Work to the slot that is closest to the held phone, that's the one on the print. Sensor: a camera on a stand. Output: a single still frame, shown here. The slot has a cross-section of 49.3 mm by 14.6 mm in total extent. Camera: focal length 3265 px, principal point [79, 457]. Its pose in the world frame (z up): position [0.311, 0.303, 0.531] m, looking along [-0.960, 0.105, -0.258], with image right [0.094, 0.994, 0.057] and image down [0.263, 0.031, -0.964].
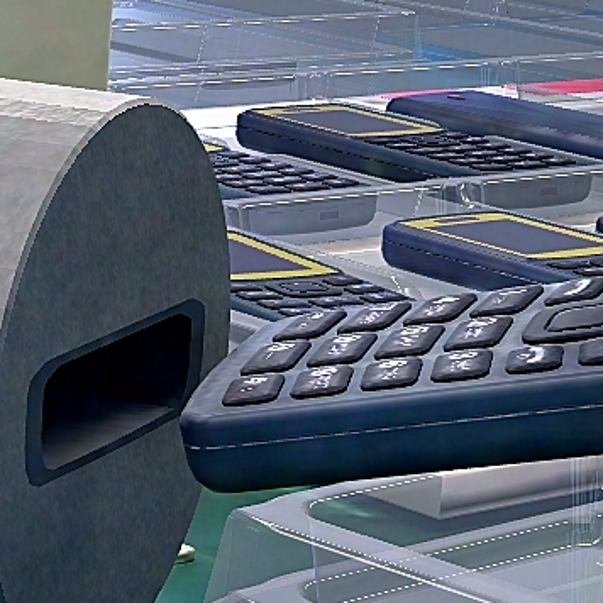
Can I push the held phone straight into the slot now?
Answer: No. Tilt the held phone's rear end 15° toward the bottom of the picture, pivoting on its leading end. Roll it 7° clockwise, as seen from its rear end. Then slide it straight in.
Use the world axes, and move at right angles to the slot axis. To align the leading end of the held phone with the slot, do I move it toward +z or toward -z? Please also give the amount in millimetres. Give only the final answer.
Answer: 0 mm
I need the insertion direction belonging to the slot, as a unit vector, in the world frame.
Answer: [-0.51, -0.86, 0.00]
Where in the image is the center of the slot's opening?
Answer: [119, 389]
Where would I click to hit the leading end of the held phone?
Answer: [213, 405]
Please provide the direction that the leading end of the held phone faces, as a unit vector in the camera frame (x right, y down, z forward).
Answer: [-0.92, 0.10, 0.37]
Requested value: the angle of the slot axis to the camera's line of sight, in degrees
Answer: 67°
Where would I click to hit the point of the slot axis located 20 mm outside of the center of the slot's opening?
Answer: [252, 411]
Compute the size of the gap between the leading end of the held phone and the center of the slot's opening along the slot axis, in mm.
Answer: 14 mm
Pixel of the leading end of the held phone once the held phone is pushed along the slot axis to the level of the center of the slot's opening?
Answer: [118, 389]
